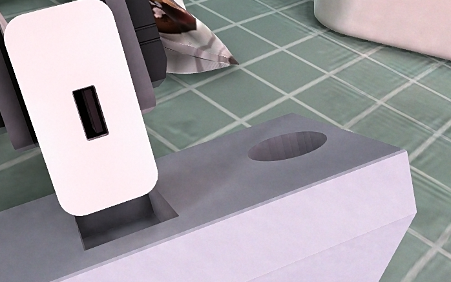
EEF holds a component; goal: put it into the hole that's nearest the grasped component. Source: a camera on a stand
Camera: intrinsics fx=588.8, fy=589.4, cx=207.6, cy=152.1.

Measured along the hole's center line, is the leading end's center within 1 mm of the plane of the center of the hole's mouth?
No
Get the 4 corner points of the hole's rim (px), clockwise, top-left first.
[67, 197], [141, 171], [179, 216], [84, 251]
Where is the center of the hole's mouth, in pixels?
[117, 205]
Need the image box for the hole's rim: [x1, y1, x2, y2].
[67, 171, 179, 251]
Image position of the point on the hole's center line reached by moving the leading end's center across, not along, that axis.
[107, 176]
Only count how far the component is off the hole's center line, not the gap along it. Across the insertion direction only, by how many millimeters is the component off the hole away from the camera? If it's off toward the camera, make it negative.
-3 mm
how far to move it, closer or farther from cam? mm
farther, 3 mm
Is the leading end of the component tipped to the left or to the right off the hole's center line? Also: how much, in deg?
0°
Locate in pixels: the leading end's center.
[101, 180]
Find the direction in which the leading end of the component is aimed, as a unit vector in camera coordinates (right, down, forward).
[0.24, 0.93, 0.29]
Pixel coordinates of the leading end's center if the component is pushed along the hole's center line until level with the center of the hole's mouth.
[111, 210]
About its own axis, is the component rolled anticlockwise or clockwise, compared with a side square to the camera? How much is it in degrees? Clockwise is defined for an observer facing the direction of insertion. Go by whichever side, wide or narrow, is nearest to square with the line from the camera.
Anticlockwise, 3°
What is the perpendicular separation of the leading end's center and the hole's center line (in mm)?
3 mm
